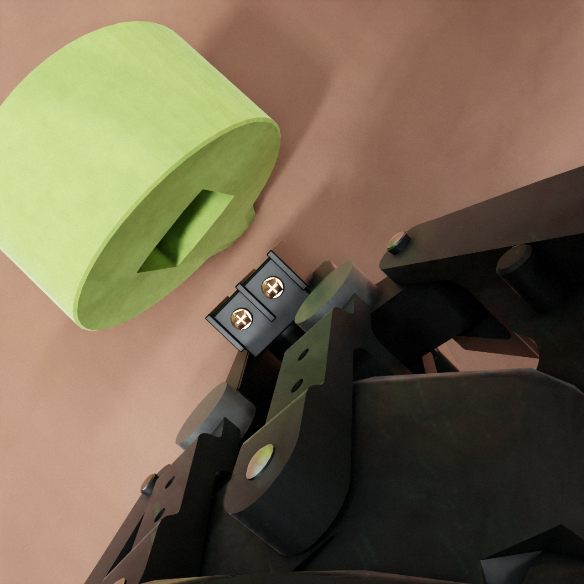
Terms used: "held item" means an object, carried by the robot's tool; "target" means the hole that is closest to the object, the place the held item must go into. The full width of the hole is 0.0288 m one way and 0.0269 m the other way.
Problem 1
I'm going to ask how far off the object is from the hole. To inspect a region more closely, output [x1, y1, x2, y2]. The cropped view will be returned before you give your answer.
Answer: [70, 200, 320, 450]
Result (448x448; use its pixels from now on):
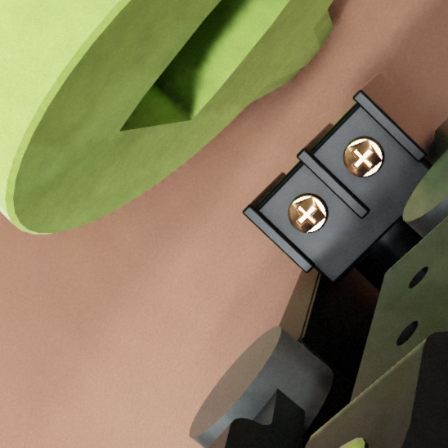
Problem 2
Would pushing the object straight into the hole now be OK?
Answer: Not yet. Swing the object's back end 9° toward the viewer, pivoting on its leading end. Move the object 1.8 mm toward the bottom of the picture and 5.2 mm toward the viewer. Then slide it straight in.
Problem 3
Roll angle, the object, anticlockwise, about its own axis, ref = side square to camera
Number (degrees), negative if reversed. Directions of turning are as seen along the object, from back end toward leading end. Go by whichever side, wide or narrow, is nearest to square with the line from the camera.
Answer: 15
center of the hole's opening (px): (212, 57)
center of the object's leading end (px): (313, 137)
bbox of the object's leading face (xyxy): [240, 70, 379, 212]
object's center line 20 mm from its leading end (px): (403, 223)
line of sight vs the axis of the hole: 73°
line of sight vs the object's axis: 90°
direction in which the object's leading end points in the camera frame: [-0.72, -0.69, -0.08]
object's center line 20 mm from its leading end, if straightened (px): (404, 223)
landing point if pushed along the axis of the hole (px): (227, 56)
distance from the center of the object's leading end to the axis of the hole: 5.5 mm
